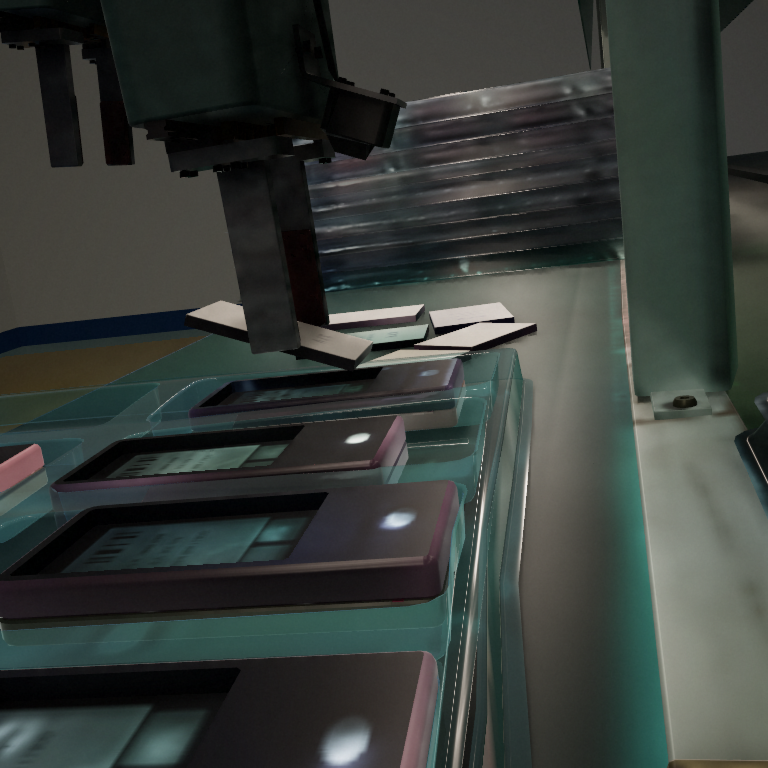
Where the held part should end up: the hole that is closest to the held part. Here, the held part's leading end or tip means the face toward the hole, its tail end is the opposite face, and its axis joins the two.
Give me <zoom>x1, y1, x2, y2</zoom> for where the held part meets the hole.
<zoom>100, 160, 450, 510</zoom>
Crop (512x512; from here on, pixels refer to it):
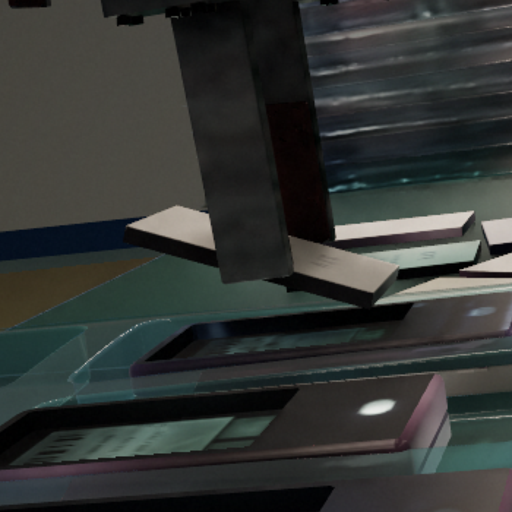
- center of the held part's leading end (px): (265, 262)
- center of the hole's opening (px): (284, 331)
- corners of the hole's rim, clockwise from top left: (141, 362), (191, 324), (416, 302), (390, 338)
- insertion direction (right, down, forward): [0.13, 0.97, 0.21]
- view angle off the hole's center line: 78 degrees
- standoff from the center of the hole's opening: 21.8 mm
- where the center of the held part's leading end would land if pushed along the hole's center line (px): (277, 339)

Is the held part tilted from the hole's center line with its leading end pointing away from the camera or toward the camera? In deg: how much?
away, 5 degrees

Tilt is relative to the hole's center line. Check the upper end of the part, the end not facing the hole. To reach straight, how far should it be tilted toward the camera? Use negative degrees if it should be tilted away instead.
-5°

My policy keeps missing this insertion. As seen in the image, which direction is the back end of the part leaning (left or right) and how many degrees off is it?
Right, 21 degrees

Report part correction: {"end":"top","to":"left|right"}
{"end":"top","to":"left"}

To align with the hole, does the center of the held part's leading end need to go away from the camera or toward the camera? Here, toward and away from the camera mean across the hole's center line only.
away

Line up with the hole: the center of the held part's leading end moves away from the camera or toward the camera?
away

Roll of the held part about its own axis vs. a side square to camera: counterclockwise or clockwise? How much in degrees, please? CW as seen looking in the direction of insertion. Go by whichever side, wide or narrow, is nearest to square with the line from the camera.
clockwise, 12 degrees

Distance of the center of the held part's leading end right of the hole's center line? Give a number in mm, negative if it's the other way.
-2.1

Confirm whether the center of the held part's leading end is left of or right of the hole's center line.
left
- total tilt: 21 degrees
